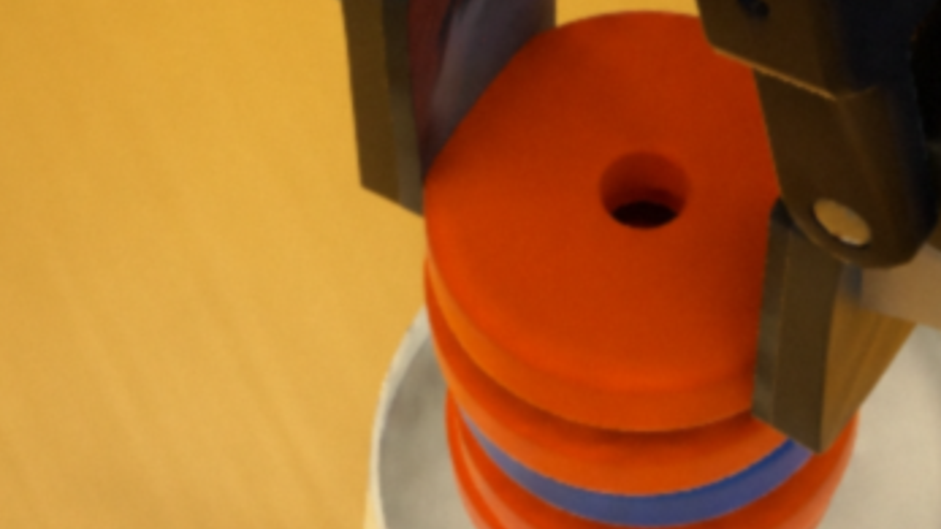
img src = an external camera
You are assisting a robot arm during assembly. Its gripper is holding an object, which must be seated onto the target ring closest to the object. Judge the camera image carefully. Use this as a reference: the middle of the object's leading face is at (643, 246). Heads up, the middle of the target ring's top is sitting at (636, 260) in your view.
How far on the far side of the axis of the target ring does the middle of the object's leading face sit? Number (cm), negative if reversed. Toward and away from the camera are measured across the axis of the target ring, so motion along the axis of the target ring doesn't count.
-0.01
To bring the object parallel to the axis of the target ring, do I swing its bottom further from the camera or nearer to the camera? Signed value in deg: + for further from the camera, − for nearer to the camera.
+4
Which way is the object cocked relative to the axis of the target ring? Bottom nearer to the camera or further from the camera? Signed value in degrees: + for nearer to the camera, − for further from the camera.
+4
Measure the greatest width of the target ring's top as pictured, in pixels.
426 px
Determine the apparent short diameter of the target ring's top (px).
381 px
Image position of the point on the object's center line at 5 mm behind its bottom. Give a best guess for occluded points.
(643, 217)
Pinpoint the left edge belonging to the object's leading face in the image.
(427, 256)
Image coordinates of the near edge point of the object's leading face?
(655, 438)
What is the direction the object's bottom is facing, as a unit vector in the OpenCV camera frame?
[0.06, 0.48, 0.87]
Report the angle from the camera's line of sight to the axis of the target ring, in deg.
26°
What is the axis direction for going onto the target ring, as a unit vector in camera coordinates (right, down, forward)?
[0.10, 0.42, 0.90]
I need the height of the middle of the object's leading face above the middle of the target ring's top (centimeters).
0.28 cm
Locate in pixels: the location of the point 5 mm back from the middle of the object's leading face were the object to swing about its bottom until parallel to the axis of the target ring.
(641, 221)
